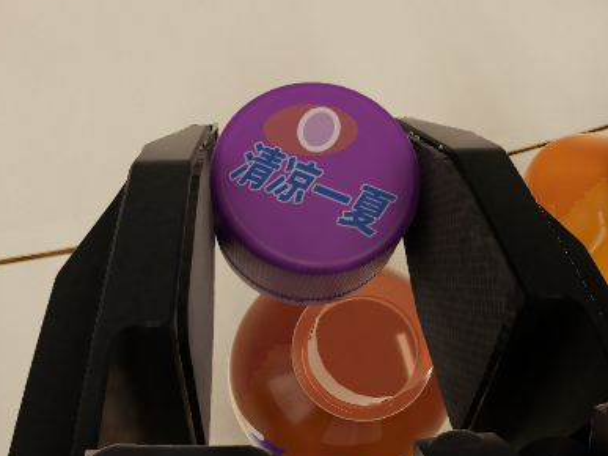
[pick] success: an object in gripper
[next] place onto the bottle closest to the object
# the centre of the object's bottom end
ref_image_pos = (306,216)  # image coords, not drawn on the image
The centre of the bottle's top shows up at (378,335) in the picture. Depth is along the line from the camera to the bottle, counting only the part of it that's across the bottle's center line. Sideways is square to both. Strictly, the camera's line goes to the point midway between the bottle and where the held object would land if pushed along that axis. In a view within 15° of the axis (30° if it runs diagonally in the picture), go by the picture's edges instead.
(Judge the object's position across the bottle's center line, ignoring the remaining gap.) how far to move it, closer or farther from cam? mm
closer, 6.0 mm
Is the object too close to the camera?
No.
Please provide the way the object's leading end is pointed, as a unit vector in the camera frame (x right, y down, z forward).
[-0.01, 0.53, 0.85]
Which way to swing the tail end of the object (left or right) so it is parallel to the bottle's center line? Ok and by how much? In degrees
left, 1°
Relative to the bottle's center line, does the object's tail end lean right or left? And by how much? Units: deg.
right, 1°
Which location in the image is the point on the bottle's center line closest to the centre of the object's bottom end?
(408,305)
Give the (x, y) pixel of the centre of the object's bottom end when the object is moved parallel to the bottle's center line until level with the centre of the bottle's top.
(296,263)
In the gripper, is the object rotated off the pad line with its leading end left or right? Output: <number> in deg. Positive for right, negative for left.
-1
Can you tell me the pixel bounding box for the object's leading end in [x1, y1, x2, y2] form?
[214, 136, 396, 305]
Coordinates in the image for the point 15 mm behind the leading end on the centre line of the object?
(315,177)
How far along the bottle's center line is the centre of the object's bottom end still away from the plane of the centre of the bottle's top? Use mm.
Can't tell exactly from nearly end-on: about 15 to 29 mm. A side view would help.
